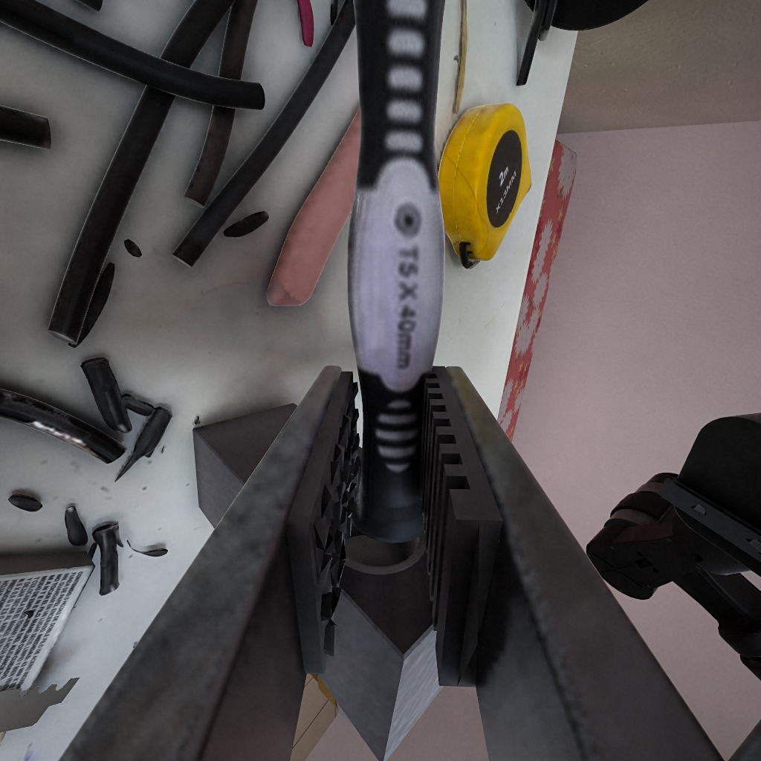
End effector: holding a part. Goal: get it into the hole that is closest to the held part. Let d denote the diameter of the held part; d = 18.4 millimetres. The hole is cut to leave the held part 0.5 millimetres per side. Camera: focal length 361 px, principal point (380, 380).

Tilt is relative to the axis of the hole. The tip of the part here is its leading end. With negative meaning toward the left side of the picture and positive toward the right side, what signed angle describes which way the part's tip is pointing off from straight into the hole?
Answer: +6.2°
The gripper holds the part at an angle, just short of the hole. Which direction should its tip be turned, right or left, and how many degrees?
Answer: Left, 6.2 degrees
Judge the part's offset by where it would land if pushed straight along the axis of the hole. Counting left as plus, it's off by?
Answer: -3.2 mm
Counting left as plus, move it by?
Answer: 3.2 mm
